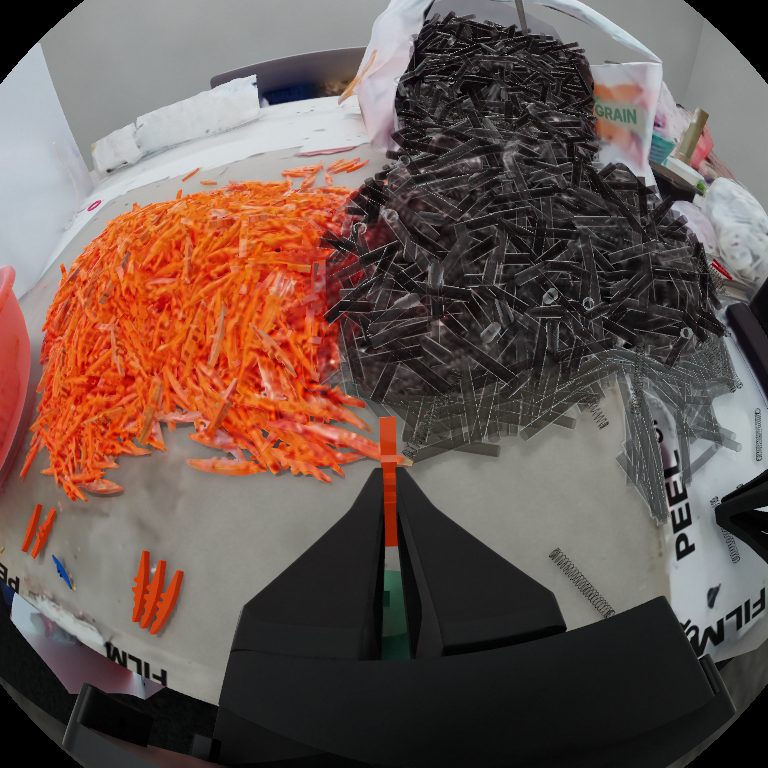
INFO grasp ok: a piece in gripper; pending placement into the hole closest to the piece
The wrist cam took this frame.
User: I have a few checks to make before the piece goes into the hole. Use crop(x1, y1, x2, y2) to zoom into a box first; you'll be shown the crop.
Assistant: crop(280, 410, 490, 620)
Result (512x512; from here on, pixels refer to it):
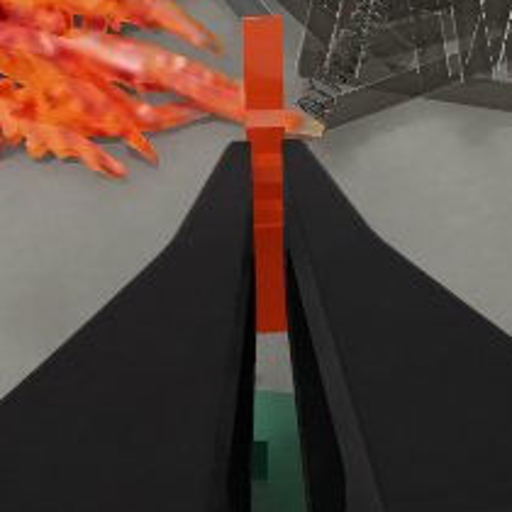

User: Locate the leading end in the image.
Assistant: x=270, y=330

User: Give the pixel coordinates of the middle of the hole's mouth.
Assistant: x=240, y=459

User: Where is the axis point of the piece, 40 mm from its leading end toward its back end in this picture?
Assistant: x=263, y=75

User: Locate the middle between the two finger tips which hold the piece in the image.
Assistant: x=266, y=172

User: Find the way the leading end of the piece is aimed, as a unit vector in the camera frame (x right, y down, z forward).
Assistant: [0.03, 1.00, 0.05]

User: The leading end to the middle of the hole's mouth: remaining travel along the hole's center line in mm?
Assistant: 20.9 mm

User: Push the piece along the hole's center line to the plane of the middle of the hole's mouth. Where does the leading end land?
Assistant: x=274, y=444

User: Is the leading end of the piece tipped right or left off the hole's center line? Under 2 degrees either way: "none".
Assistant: none

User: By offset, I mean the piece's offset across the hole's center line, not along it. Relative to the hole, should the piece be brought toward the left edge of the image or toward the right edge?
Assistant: It should be brought toward the left edge.

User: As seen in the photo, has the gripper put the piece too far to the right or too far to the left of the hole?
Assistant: It has put it too far to the right.

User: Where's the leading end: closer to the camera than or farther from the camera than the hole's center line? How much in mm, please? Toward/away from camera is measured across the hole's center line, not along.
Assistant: Farther, 4.4 mm

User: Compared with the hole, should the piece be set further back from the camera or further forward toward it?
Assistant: Further forward

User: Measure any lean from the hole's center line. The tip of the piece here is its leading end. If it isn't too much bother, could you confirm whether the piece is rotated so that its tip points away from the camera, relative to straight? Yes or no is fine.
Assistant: Yes

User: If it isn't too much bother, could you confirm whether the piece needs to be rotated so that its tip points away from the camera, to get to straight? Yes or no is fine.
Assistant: No
